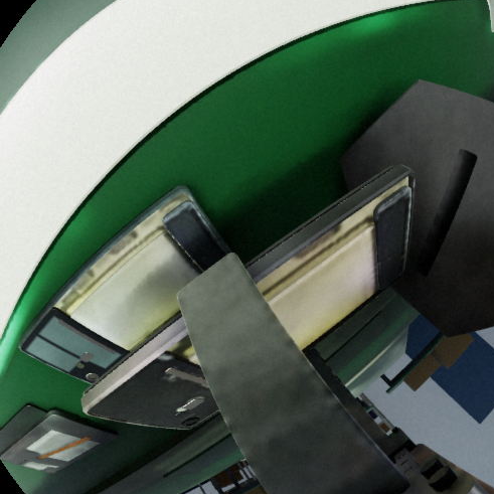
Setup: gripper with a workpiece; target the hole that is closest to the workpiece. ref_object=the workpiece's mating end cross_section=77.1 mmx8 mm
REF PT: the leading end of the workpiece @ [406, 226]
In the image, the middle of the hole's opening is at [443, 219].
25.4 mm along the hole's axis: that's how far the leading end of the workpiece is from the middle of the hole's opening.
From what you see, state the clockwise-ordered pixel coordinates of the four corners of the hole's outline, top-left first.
[460, 147], [478, 156], [425, 277], [413, 268]

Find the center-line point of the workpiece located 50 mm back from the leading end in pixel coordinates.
[325, 289]

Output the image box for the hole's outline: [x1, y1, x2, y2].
[413, 147, 478, 277]

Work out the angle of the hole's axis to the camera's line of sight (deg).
31.1 degrees

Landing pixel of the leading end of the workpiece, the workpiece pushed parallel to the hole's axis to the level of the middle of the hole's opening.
[432, 215]

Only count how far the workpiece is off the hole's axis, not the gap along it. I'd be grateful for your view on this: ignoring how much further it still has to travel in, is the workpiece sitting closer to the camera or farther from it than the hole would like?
farther

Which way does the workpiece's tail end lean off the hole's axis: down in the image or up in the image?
Down

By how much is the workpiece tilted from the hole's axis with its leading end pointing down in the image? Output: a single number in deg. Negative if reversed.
-13.1

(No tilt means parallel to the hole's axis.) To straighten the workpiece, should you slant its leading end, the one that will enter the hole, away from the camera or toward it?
away

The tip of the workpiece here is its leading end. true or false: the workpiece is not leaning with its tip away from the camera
true
